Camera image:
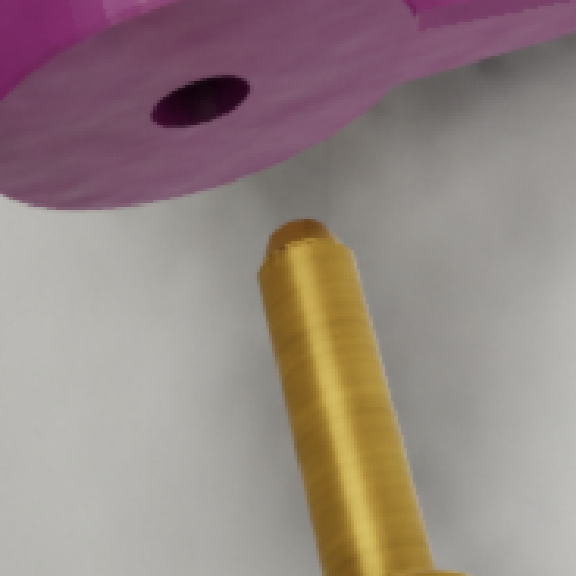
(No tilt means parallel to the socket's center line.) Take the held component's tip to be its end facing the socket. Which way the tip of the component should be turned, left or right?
It should be turned to the left.
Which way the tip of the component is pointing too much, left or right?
It points too much to the right.
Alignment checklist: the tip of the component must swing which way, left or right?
left
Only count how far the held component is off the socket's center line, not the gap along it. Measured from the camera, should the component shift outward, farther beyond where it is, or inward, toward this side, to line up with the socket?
Inward
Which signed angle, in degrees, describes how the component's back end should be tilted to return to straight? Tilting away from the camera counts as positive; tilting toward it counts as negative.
+9.9°
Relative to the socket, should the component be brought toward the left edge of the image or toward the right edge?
It should be brought toward the left edge.
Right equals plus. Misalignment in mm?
4 mm
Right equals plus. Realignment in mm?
-4 mm
